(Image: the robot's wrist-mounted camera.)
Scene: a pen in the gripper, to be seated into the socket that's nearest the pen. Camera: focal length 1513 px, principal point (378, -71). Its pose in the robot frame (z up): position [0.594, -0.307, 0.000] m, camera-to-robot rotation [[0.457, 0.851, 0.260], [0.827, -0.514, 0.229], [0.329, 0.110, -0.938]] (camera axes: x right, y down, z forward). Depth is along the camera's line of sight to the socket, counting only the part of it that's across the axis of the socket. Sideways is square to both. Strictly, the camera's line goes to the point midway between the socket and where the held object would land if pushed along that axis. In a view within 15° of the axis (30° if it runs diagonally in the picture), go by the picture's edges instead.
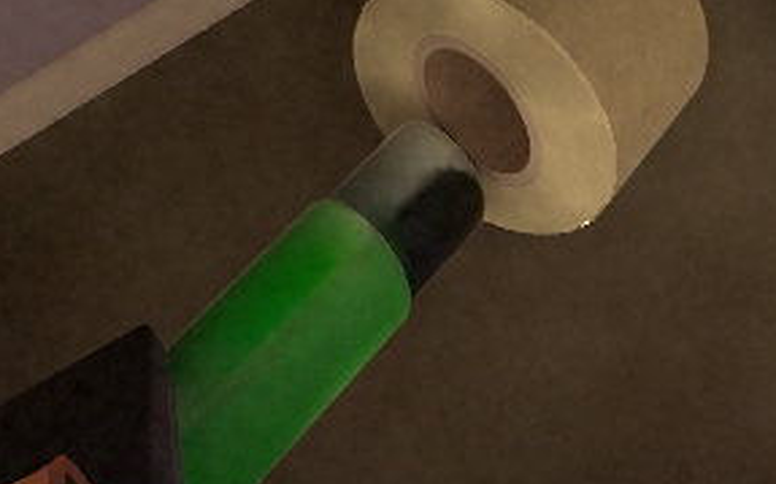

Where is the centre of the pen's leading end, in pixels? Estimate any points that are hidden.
(447, 168)
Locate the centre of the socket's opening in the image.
(476, 112)
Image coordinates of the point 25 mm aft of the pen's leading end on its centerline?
(340, 281)
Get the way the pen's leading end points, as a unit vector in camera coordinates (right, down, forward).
[0.60, -0.50, 0.62]
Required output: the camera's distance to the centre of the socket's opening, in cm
21.2 cm
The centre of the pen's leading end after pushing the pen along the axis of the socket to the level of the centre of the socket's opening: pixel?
(455, 159)
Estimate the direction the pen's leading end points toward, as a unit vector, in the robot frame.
[0.01, 0.90, -0.44]
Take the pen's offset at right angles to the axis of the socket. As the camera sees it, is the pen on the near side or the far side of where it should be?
the far side
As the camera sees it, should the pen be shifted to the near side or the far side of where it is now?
the near side
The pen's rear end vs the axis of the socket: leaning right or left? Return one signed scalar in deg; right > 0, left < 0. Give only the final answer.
-1.0
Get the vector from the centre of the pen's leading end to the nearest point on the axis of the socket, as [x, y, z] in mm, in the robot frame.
[-7.9, 4.1, 8.0]
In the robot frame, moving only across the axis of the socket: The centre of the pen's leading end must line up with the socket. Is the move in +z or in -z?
+z
